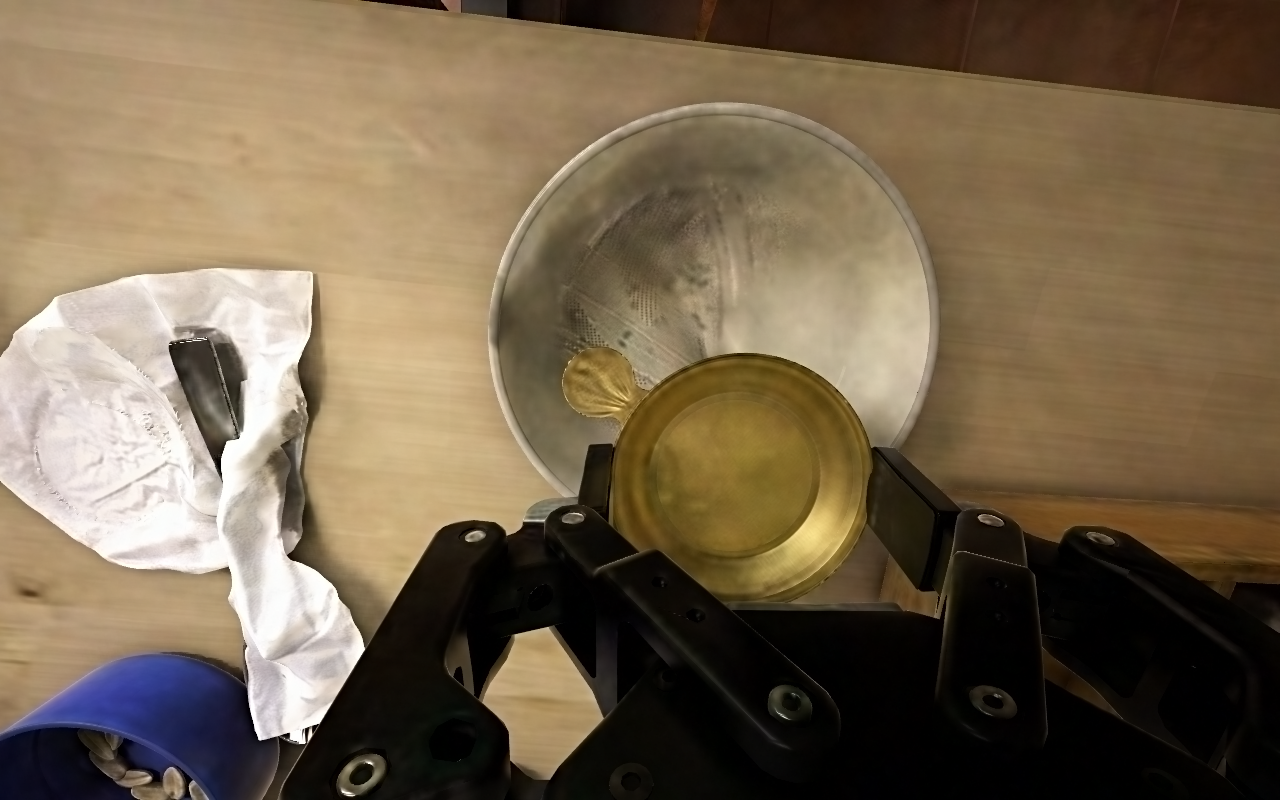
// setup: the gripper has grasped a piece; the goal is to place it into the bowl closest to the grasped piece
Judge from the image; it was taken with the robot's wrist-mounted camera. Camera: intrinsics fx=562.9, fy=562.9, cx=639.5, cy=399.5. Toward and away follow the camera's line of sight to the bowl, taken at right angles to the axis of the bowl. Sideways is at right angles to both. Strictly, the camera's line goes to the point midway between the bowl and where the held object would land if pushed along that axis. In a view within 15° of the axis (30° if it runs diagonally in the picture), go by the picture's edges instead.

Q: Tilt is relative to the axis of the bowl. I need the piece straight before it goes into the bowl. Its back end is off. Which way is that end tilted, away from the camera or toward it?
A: Toward the camera.
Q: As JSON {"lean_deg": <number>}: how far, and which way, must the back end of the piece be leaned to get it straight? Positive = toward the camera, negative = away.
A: {"lean_deg": -6}
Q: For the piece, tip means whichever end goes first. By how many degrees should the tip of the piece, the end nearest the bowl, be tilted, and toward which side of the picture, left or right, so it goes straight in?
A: 4° to the right
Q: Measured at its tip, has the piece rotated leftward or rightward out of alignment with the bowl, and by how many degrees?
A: Leftward, 4°
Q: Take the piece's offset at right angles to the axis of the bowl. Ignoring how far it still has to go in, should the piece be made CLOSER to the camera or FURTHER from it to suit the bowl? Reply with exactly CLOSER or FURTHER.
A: CLOSER
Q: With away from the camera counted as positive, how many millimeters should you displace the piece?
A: -30.9 mm
